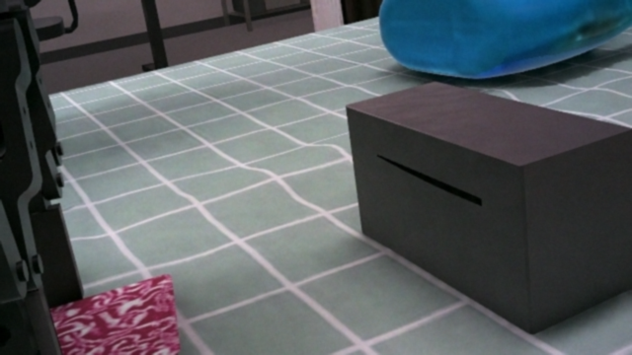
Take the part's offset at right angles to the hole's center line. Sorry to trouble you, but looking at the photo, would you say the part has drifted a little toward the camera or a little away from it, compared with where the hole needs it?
away
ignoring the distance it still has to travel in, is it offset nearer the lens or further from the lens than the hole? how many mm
further from the lens, 33.7 mm
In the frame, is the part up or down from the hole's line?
It's down from the line in the frame.
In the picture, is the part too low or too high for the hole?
It's too low in the picture.
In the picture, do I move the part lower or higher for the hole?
Move it higher in the picture.
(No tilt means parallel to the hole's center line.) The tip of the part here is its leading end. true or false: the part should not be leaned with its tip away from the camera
false
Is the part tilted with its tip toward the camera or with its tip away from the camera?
It's tilted 14.7° with its tip toward the camera.
